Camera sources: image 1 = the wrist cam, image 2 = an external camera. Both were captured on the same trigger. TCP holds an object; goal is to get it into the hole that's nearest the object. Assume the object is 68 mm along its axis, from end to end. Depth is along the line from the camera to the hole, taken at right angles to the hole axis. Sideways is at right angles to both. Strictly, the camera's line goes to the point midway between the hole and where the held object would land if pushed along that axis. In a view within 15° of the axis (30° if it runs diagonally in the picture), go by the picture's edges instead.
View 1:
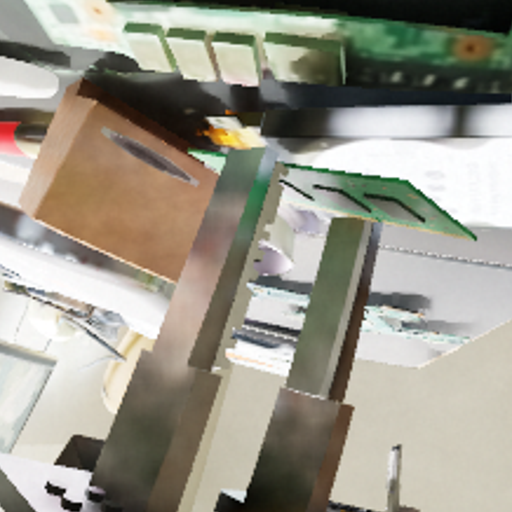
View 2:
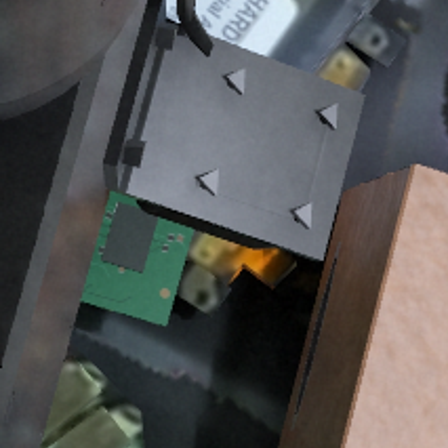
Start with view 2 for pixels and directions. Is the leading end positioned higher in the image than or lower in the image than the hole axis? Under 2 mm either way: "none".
higher

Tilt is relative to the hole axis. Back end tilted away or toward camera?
away

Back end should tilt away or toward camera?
toward

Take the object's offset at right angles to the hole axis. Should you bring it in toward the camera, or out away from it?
In toward the camera

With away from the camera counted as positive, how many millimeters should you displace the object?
-6.2 mm
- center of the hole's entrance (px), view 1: [152, 158]
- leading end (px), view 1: [229, 174]
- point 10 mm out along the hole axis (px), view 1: [166, 164]
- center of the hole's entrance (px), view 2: [316, 335]
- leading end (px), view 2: [187, 250]
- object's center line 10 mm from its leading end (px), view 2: [135, 234]
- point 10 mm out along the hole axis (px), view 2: [266, 320]
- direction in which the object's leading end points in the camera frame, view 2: [0.91, 0.29, 0.31]
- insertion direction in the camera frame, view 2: [0.87, 0.28, 0.40]
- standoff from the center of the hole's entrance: 26.8 mm
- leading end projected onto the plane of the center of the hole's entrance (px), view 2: [320, 290]
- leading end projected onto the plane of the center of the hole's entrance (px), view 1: [182, 158]
